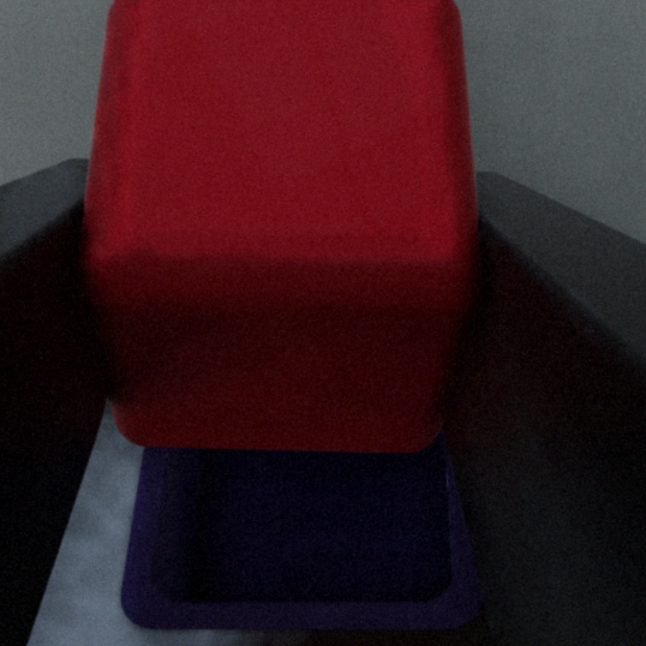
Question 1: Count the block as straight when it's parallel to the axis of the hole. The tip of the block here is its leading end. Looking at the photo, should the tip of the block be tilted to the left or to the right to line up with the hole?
To the right.
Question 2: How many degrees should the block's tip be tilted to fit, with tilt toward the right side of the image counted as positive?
5°
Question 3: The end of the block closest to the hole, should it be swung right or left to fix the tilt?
It should be swung right.
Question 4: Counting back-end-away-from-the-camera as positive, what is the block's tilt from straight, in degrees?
-14 degrees
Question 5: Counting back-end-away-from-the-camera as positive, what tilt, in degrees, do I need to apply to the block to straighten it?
14 degrees
